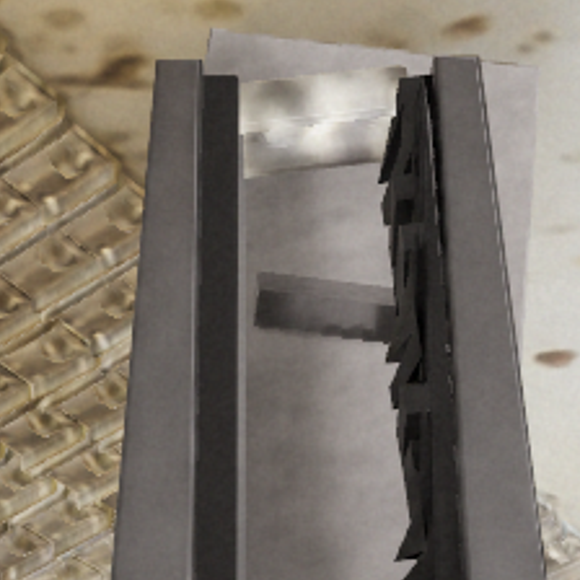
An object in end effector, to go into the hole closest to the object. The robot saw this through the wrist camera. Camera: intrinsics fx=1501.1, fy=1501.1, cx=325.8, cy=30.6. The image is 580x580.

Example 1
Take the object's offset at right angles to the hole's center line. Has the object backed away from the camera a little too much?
Yes

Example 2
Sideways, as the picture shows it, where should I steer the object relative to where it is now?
Further right

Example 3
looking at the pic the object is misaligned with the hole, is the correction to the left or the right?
to the right

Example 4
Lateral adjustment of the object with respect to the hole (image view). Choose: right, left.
Right

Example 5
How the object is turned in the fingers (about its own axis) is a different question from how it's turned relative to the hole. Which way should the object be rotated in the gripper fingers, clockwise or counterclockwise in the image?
Clockwise

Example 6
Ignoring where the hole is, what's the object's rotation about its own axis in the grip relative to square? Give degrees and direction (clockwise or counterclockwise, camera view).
6° counterclockwise

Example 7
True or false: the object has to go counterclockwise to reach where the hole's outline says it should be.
False.

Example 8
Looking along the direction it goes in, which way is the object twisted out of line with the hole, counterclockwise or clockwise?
It's twisted 14° counterclockwise out of line.
